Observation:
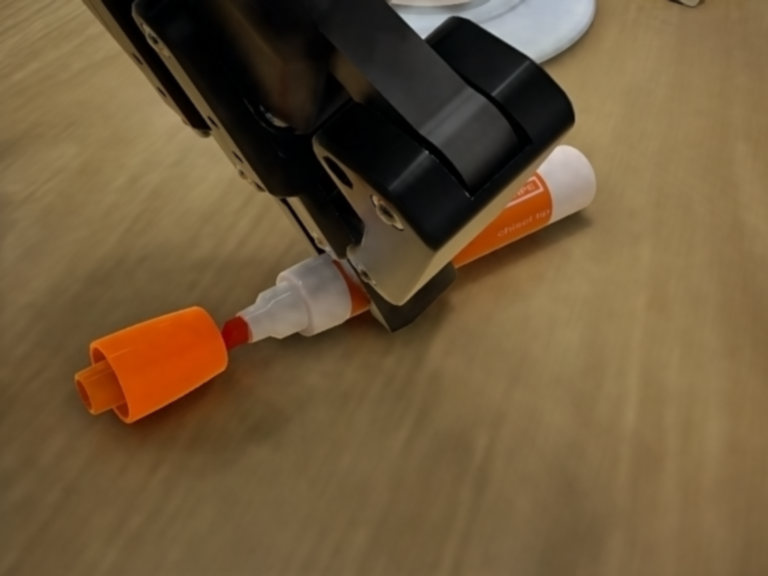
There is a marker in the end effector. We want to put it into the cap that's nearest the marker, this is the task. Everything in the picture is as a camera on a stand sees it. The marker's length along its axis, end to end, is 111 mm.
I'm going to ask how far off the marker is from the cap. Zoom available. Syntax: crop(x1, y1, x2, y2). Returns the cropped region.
crop(170, 270, 340, 440)
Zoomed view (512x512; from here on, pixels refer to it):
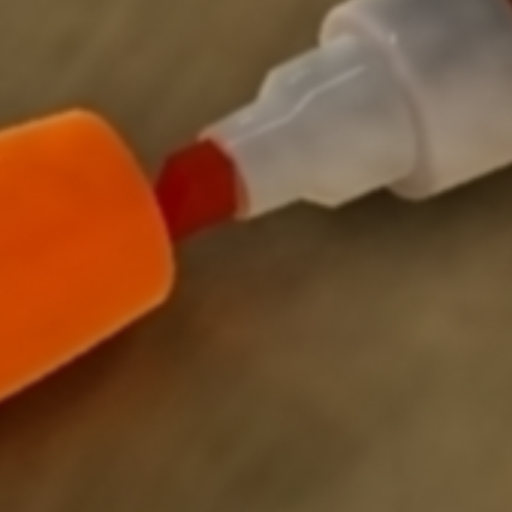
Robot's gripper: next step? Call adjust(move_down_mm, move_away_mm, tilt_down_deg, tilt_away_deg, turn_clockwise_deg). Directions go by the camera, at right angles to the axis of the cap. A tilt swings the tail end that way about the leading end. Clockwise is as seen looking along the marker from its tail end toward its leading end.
adjust(-1.8, -2.5, 0, 1, 0)
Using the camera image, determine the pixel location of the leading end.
(152, 218)
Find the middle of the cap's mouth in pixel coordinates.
(120, 205)
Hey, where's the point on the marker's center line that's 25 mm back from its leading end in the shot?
(437, 85)
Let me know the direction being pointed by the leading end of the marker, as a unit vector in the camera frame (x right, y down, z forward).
[-0.79, 0.38, -0.48]
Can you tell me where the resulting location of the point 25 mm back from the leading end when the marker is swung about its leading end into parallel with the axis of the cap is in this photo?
(436, 88)
